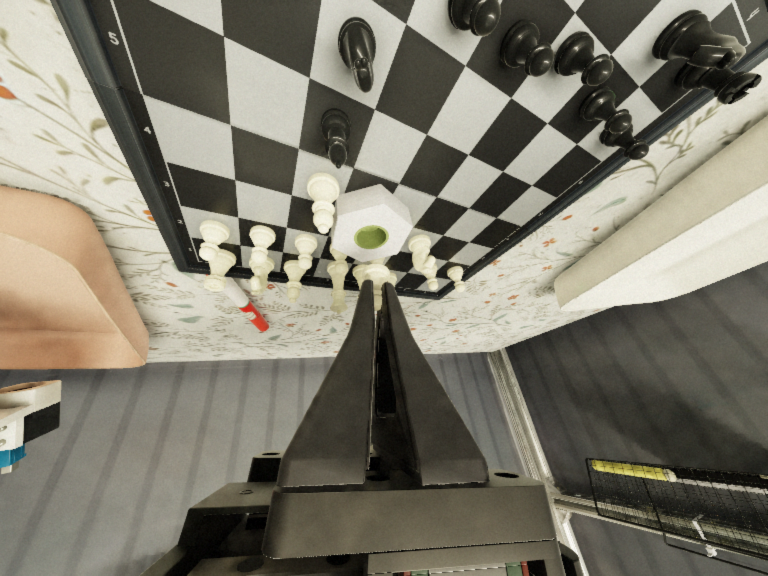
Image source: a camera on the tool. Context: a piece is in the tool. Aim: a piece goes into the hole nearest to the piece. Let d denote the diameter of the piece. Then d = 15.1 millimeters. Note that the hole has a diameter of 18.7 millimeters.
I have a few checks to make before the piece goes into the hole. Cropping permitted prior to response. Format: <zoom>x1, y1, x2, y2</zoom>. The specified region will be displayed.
<zoom>300, 180, 450, 330</zoom>
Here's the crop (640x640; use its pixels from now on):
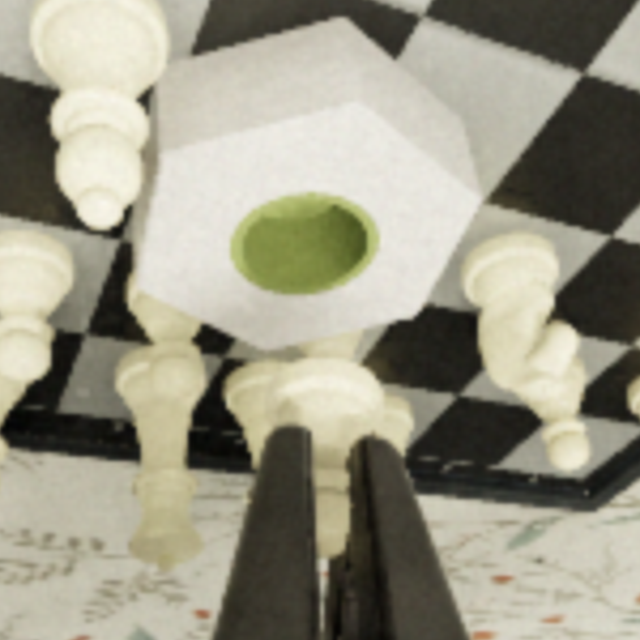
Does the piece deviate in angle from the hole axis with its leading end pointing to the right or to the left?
right
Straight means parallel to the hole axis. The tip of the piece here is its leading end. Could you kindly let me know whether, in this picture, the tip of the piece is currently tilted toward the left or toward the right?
The tip is tilted toward the right.
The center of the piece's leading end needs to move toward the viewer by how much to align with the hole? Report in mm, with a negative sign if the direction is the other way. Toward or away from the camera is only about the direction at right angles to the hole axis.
-4.2
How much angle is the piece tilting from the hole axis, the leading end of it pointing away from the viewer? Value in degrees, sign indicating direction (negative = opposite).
8.1
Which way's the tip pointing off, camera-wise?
Away from the camera.
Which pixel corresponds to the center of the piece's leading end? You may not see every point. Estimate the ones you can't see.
(324, 395)
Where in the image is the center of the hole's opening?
(305, 247)
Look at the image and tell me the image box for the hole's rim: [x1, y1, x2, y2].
[241, 201, 367, 288]
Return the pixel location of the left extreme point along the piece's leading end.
(266, 397)
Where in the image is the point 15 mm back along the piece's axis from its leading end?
(323, 489)
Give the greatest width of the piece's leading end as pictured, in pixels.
116
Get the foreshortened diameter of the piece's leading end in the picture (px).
76
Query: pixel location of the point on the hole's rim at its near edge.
(299, 201)
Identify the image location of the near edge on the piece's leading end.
(320, 355)
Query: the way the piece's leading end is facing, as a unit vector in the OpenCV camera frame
[-0.01, -0.80, 0.60]
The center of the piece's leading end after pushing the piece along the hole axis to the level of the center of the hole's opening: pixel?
(302, 227)
